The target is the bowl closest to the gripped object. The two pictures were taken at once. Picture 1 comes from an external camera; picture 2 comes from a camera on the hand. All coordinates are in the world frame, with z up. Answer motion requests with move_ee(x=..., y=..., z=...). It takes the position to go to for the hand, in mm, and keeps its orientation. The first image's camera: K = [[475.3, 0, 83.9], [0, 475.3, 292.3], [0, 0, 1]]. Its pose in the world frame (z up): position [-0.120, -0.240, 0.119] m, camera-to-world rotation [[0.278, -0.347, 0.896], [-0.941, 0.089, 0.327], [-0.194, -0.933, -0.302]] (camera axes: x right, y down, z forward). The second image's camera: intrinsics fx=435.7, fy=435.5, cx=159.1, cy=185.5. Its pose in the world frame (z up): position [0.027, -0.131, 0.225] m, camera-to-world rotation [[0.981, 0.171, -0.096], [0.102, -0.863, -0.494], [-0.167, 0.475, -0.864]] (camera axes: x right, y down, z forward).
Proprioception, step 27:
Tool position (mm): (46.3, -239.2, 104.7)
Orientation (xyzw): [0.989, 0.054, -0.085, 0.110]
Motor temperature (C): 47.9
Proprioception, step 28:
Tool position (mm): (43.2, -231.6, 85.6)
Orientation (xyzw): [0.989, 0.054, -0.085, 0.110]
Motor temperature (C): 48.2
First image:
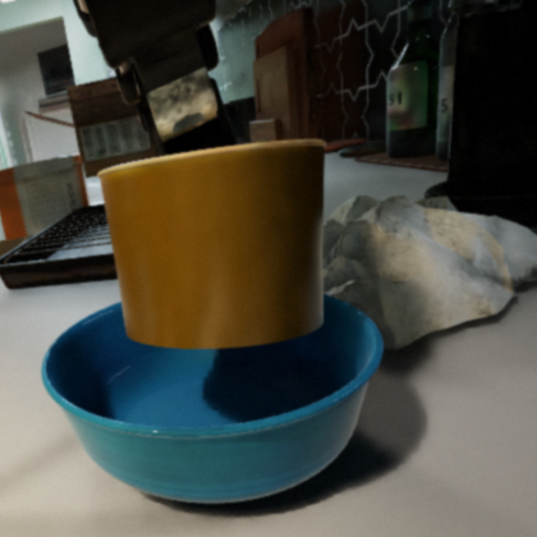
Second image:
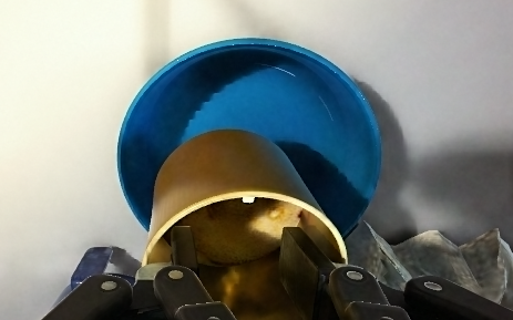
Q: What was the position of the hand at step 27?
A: (46.3, -239.2, 104.7)
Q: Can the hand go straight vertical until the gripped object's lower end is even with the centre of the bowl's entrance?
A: move_ee(x=43.2, y=-231.6, z=78.7)
